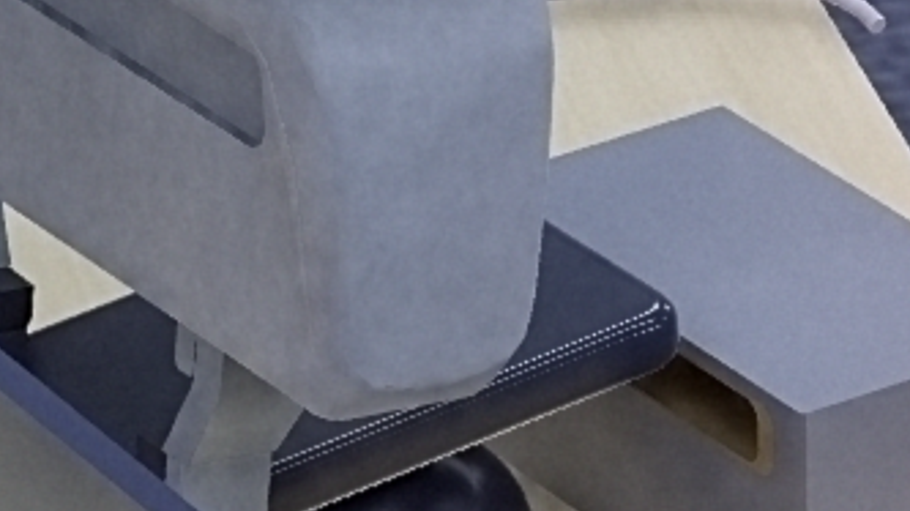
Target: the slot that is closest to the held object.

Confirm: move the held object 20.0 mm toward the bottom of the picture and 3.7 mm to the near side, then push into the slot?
No. Swing the held object's rear end 4° toward the top of the picture, pivoting on its leading end. Then make that move, and guide it straight in.
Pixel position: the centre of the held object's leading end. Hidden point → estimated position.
[578, 256]
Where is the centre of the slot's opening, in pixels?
[637, 356]
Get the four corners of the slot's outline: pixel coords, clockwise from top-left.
[519, 249], [757, 405], [758, 468], [521, 310]
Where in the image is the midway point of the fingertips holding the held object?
[77, 458]
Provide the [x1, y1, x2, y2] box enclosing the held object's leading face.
[476, 175, 684, 339]
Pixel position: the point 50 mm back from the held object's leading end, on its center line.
[343, 350]
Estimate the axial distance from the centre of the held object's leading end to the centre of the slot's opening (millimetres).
2.8 mm
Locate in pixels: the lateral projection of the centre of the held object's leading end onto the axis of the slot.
[623, 361]
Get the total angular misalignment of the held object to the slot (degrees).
4°
